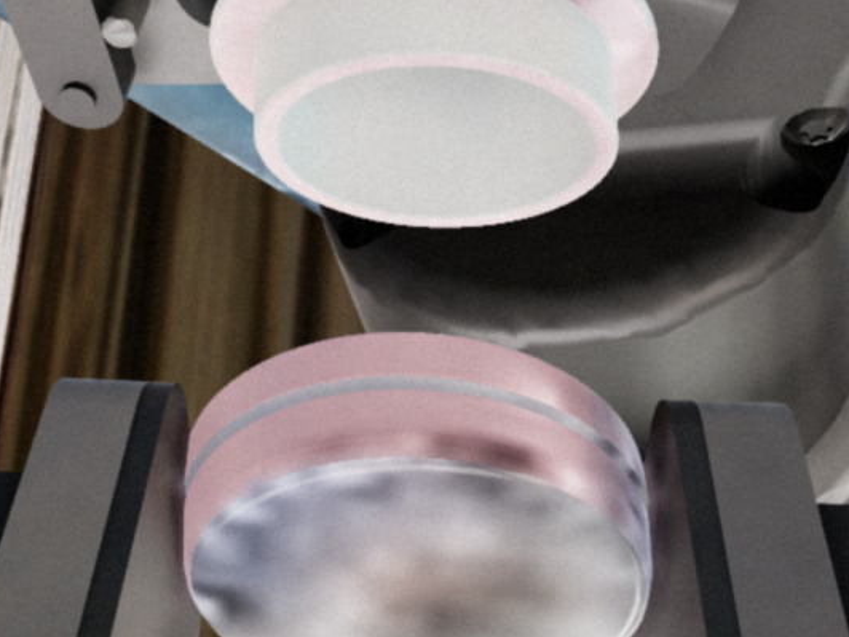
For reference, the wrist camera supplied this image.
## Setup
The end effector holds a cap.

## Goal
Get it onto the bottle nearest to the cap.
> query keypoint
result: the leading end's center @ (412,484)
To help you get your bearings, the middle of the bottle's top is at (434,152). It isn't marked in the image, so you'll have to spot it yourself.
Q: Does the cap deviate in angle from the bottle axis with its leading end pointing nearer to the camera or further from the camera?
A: Further

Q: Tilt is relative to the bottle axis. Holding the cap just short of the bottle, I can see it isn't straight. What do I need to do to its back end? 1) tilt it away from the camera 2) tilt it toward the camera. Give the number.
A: 1
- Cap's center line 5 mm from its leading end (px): (409,552)
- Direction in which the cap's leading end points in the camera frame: [0.07, -0.73, 0.68]
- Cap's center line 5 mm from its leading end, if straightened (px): (409,564)
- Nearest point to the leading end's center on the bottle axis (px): (422,487)
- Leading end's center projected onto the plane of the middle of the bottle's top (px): (425,148)
